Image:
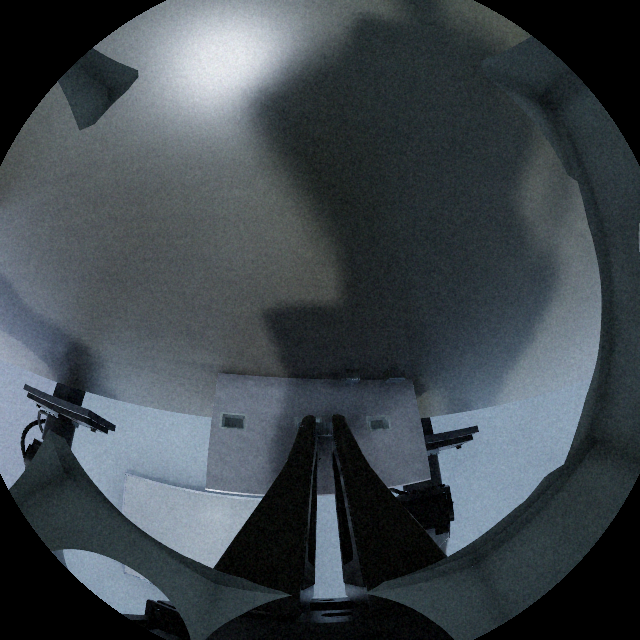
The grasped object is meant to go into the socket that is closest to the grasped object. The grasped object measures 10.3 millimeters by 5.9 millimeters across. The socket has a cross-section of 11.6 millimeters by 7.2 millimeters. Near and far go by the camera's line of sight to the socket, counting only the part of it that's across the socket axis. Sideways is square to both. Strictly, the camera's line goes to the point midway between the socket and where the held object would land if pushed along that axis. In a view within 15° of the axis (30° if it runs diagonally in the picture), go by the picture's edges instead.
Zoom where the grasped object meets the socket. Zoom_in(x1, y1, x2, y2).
zoom_in(260, 390, 360, 490)
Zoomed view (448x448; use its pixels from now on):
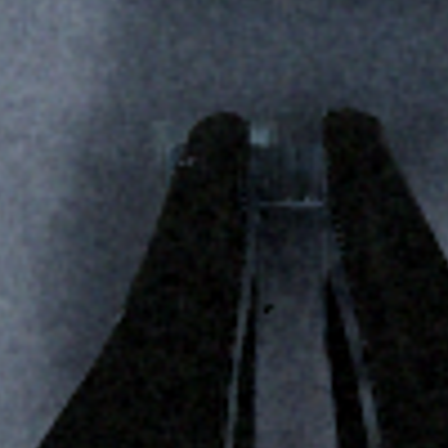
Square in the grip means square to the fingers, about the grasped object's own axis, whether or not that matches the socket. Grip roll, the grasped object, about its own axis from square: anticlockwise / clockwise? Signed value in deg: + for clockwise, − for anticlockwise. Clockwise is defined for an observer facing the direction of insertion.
2
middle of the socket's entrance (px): (217, 158)
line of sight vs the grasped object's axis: 1°
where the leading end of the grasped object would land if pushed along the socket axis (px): (260, 207)
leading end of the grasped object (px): (284, 177)
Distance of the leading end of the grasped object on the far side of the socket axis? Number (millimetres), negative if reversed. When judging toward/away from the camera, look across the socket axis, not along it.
-2
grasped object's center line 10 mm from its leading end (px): (286, 177)
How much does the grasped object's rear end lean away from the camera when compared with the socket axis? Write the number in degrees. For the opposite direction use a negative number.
-16
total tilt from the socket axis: 16°
